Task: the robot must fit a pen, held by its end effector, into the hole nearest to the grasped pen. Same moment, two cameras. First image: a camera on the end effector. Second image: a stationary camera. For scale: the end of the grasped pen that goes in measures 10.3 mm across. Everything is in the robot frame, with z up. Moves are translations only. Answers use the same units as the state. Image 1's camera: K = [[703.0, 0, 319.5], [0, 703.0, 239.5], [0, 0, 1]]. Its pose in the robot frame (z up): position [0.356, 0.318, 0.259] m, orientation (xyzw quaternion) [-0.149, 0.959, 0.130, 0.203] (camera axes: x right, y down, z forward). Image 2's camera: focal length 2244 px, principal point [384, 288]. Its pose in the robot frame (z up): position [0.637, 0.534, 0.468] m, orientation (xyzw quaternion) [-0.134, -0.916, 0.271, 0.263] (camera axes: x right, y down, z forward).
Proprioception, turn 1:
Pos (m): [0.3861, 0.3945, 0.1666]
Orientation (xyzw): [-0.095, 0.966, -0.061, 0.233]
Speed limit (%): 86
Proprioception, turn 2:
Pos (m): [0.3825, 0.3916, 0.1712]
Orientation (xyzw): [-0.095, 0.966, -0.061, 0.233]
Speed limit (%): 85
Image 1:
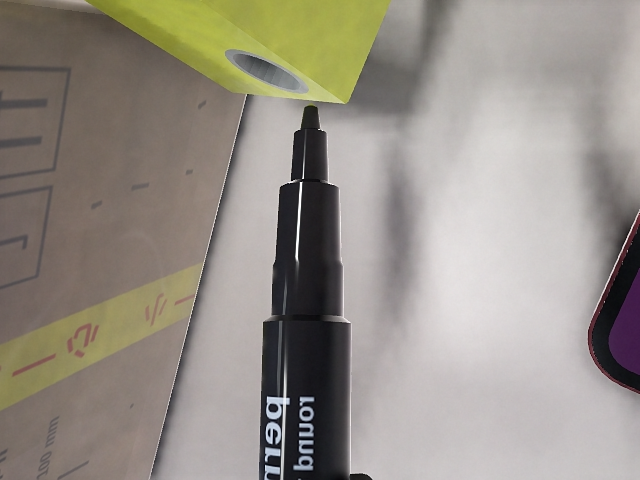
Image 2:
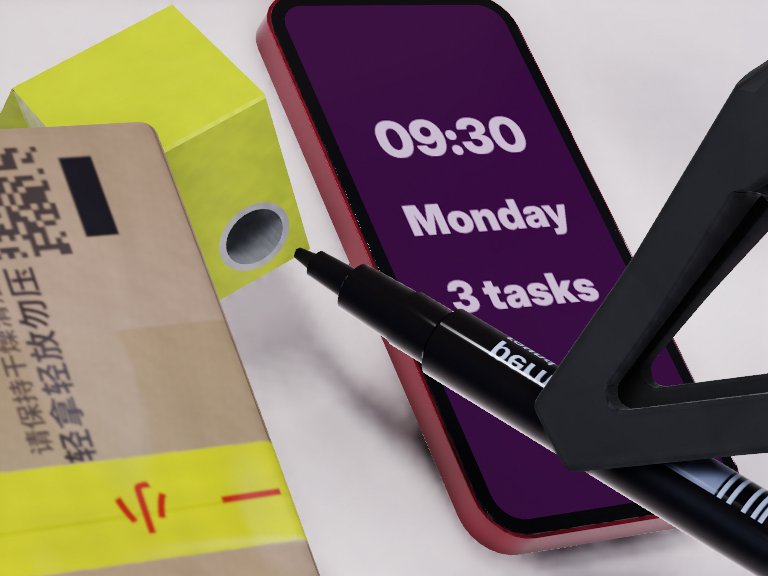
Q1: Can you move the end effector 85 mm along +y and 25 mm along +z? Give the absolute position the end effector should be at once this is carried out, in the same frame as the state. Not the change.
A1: [0.3825, 0.4766, 0.1962]
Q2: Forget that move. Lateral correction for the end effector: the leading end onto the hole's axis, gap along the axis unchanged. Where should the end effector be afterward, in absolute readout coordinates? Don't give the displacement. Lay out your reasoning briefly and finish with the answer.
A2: Now at [0.3825, 0.3916, 0.1712]
Move by [0.0085, -0.0011, 0.0026]
x: 0.3825 + 0.0085 = 0.3910
y: 0.3916 - 0.0011 = 0.3905
z: 0.1712 + 0.0026 = 0.1738
Answer: [0.3910, 0.3905, 0.1738]
